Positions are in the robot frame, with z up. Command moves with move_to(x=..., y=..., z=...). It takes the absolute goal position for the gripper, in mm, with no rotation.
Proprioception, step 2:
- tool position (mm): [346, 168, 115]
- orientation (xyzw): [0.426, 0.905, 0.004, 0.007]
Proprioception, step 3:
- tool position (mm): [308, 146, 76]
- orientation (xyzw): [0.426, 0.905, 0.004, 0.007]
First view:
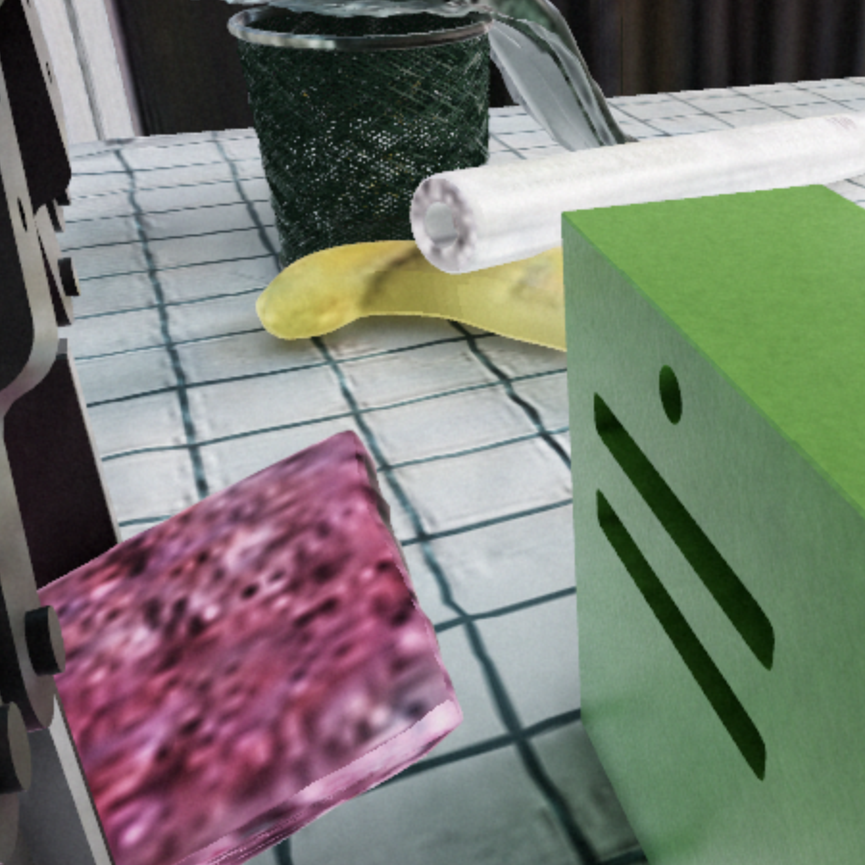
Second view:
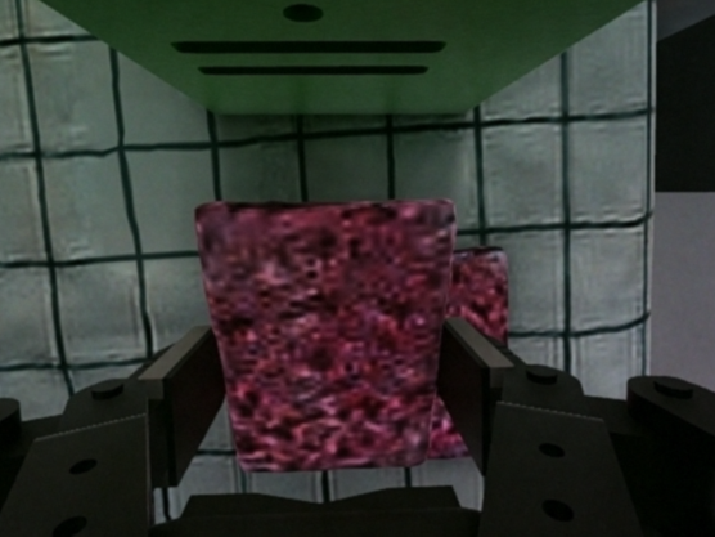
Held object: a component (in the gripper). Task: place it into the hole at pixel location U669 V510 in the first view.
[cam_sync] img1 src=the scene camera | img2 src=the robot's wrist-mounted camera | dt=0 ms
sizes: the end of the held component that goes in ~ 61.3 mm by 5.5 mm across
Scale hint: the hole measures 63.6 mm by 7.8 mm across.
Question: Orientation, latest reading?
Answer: [0.426, 0.905, 0.004, 0.007]
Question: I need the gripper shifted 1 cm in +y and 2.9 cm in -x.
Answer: move_to(x=279, y=156, z=76)
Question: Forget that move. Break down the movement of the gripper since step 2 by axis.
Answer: [-38, -22, -39]
